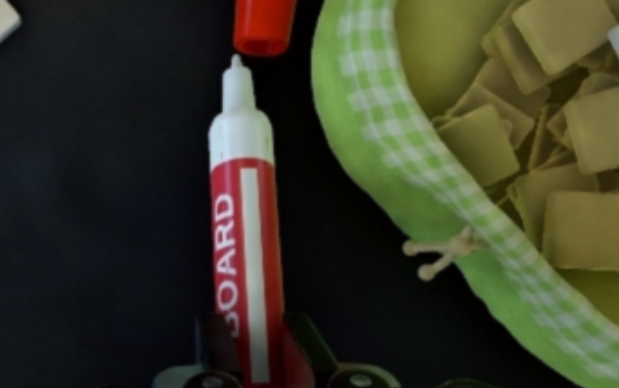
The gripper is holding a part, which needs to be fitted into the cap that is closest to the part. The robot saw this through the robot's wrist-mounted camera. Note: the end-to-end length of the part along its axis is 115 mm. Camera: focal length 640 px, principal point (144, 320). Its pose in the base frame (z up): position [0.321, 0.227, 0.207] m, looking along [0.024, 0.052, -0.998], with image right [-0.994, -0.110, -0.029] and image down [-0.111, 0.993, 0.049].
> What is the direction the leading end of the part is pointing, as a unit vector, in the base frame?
[0.13, -0.95, -0.29]

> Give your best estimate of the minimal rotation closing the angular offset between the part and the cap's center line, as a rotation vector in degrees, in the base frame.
[-17, 0, -7]

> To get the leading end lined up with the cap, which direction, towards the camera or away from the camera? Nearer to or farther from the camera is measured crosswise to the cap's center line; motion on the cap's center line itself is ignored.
away

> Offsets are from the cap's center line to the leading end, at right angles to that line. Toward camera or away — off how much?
3.5 mm toward the camera.

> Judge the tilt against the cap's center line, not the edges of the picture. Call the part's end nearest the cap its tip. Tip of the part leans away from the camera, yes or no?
Yes

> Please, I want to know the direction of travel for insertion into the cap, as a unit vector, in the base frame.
[0.00, -1.00, 0.00]

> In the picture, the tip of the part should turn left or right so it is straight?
right

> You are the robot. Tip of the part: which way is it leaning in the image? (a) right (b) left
b

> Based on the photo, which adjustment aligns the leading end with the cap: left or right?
right

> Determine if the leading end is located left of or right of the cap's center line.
left

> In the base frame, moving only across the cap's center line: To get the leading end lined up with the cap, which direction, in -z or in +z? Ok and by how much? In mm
-z, 2.9 mm

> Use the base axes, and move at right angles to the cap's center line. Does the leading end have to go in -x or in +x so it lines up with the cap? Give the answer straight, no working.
-x
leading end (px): (236, 56)
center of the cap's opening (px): (260, 46)
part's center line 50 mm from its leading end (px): (244, 211)
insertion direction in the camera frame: [0.11, -0.99, -0.05]
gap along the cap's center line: 4.5 mm
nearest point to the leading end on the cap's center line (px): (258, 61)
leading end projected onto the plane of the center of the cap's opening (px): (237, 40)
